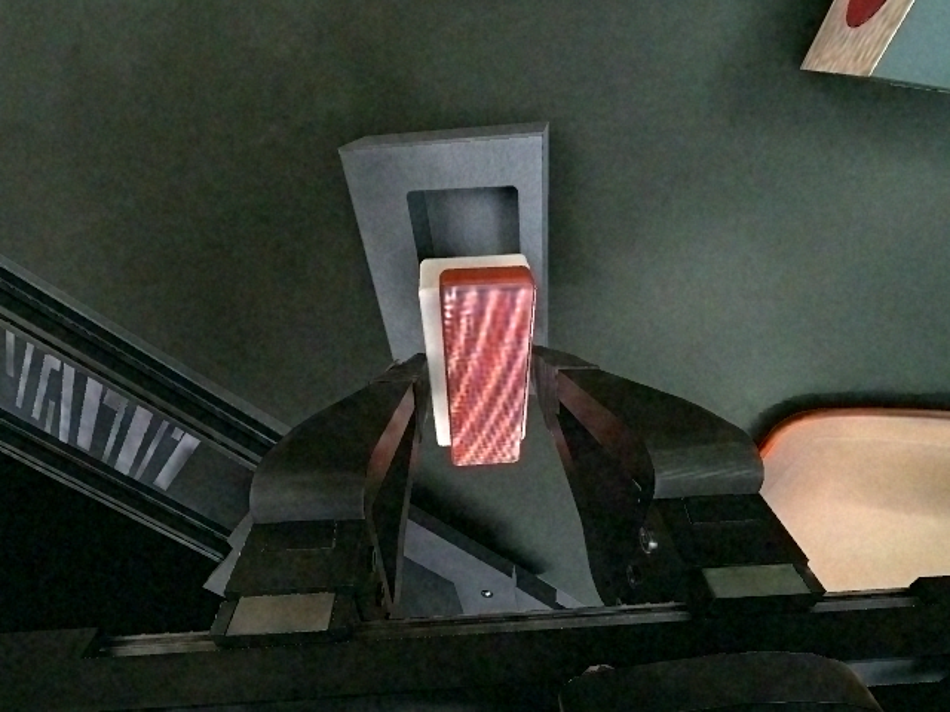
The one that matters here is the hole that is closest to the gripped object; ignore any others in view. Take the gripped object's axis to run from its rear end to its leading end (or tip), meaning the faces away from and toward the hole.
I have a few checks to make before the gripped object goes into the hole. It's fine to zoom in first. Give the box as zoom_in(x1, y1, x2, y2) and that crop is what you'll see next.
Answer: zoom_in(200, 0, 680, 480)
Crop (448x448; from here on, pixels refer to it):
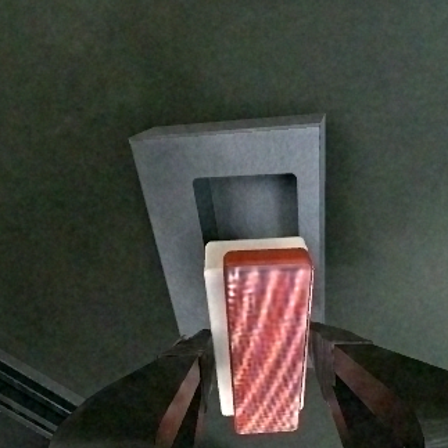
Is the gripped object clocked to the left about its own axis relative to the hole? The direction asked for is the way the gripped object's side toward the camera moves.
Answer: no
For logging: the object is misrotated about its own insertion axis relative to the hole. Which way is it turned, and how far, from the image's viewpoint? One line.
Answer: clockwise 5 degrees
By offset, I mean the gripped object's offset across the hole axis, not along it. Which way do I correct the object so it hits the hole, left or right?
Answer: left
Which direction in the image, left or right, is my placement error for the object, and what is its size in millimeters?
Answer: Right, 8.2 mm
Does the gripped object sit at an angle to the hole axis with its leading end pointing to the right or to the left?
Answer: left
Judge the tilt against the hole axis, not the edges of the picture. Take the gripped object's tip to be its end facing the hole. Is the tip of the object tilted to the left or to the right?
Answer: The tip is tilted to the left.
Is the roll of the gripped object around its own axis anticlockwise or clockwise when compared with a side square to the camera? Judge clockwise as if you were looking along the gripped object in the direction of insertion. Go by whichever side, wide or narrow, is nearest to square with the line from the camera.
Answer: clockwise
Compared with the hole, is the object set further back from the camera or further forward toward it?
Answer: Further back
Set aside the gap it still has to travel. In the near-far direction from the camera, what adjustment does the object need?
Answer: Move it nearer the camera.
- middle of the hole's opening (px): (253, 271)
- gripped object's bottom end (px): (257, 317)
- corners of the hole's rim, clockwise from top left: (191, 178), (296, 172), (303, 346), (222, 342)
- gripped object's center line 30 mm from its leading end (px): (263, 370)
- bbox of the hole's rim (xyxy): [191, 172, 303, 346]
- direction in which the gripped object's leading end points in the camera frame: [-0.07, -0.63, 0.77]
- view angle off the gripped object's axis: 37°
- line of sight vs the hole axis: 30°
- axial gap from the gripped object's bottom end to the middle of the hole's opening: 8.4 mm
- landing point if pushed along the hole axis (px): (261, 306)
